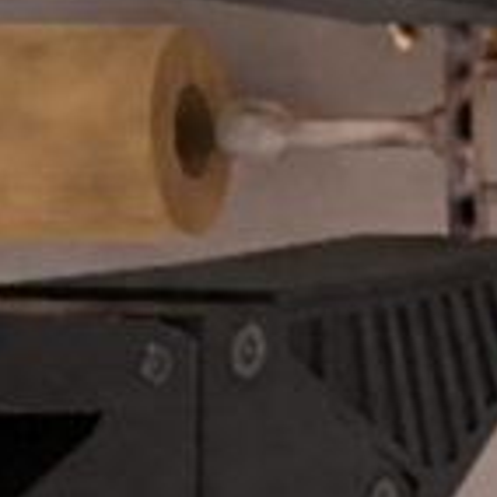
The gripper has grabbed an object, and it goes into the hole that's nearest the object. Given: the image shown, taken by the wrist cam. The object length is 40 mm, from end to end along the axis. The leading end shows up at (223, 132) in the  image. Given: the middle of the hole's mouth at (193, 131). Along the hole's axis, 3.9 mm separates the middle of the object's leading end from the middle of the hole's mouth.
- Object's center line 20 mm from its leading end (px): (404, 131)
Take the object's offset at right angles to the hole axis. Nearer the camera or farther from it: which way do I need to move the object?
Farther from it.
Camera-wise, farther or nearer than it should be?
Nearer
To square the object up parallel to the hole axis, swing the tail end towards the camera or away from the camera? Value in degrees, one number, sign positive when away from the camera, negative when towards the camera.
1.0
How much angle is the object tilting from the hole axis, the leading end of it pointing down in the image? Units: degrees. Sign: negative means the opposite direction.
-0.2
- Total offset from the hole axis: 0.19 cm
